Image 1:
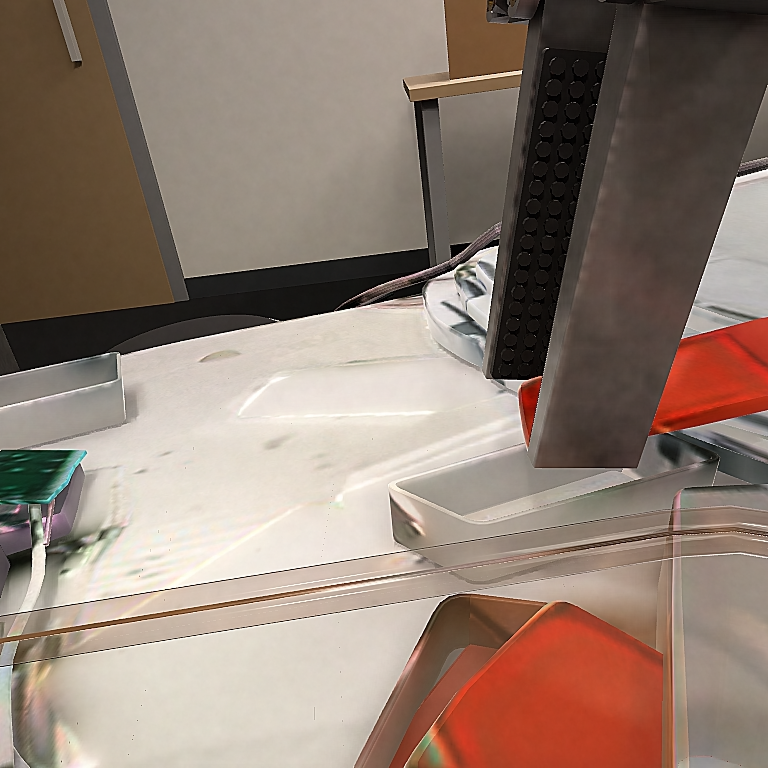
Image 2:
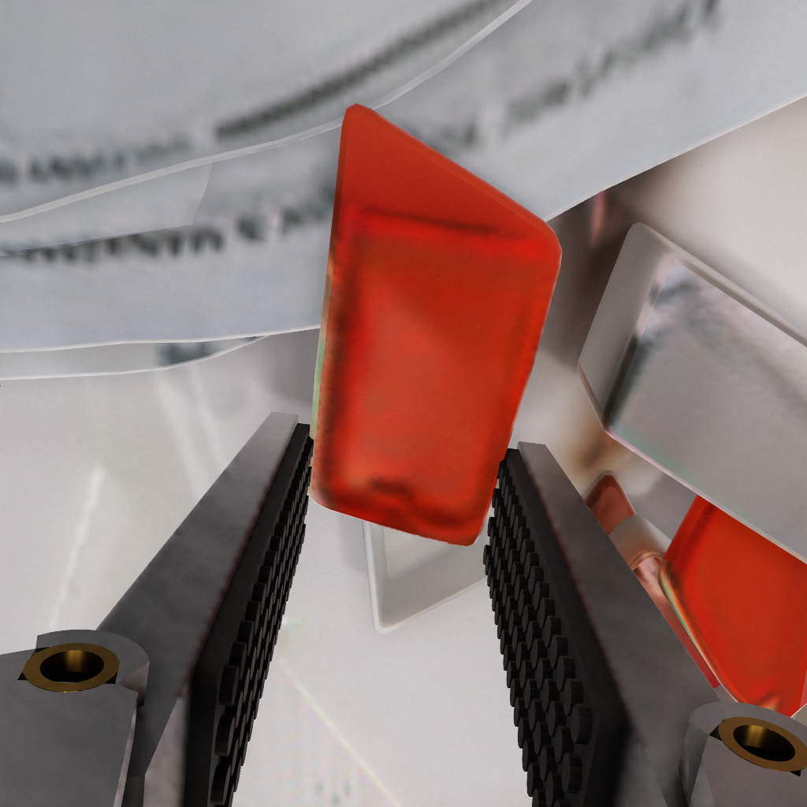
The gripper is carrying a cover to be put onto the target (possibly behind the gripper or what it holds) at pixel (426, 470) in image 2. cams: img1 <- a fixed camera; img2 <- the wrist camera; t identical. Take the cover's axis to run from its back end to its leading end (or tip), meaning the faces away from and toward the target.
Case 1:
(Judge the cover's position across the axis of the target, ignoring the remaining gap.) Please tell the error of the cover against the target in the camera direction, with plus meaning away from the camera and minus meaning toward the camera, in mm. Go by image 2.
-27.8 mm
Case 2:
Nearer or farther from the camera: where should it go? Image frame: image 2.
farther
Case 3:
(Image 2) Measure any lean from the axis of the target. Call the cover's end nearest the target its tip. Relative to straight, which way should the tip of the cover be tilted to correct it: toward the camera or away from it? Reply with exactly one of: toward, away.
away
